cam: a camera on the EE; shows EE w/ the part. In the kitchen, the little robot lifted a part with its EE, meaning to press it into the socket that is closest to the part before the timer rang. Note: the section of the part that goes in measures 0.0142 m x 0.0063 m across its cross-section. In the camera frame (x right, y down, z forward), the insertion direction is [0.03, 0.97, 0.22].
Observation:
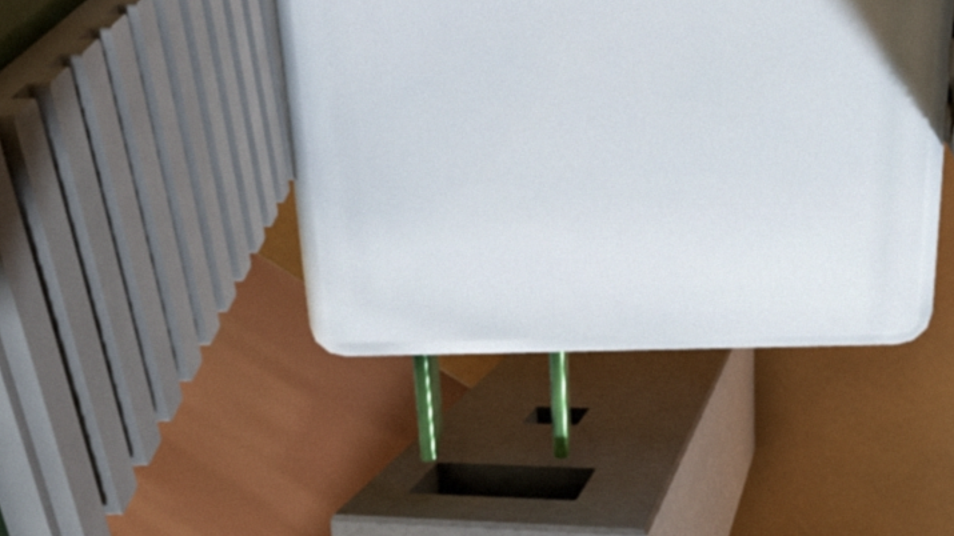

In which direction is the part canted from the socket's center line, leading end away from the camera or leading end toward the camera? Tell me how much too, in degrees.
8.4° away
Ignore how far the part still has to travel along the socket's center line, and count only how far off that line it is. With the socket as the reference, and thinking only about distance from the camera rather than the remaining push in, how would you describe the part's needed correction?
Further from the camera
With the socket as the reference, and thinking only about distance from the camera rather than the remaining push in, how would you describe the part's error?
Closer to the camera than the target
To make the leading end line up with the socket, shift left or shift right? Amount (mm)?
0.4 mm right
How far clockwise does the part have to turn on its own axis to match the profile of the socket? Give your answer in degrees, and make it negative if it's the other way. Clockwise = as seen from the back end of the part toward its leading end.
+11.5
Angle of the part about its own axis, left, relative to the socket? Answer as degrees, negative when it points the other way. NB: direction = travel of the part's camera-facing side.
-11.5
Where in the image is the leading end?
(497, 446)
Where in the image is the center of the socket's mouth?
(503, 480)
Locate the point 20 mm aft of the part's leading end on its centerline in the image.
(485, 252)
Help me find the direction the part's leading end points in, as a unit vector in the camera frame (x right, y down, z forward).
[0.02, 0.93, 0.36]
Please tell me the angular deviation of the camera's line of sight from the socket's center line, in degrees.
70.1
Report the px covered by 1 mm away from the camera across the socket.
3.4
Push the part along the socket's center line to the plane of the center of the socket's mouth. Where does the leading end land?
(499, 487)
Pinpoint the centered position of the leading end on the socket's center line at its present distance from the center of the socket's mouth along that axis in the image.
(501, 439)
